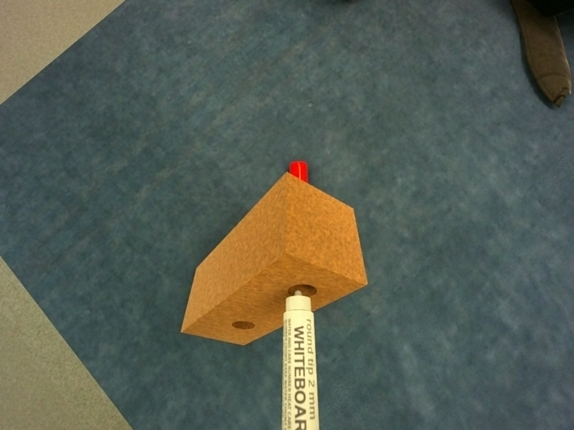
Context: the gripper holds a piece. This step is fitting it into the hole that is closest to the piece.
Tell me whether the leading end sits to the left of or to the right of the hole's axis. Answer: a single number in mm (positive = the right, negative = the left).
-2.4
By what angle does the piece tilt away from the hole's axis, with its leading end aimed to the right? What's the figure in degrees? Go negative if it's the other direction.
0
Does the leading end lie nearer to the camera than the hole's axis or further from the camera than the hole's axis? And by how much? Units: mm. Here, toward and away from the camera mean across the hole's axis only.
6.6 mm nearer
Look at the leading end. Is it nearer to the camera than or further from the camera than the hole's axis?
Nearer
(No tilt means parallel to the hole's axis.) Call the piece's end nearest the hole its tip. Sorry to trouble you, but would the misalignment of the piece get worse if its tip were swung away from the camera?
No
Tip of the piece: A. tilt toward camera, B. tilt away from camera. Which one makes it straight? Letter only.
B
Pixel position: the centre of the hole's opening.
(302, 291)
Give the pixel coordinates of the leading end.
(298, 290)
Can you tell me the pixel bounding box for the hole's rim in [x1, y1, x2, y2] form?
[287, 284, 317, 297]
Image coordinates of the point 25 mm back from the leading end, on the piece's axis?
(298, 338)
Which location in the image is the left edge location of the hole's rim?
(287, 291)
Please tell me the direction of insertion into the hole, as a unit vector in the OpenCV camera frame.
[0.01, -0.76, 0.65]
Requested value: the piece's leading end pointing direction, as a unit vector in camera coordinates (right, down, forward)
[0.00, -0.83, 0.56]
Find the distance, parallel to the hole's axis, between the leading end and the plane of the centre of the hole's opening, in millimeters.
2.8 mm
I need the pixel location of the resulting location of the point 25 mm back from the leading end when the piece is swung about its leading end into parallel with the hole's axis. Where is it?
(298, 336)
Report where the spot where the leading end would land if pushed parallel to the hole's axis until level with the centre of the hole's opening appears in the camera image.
(297, 285)
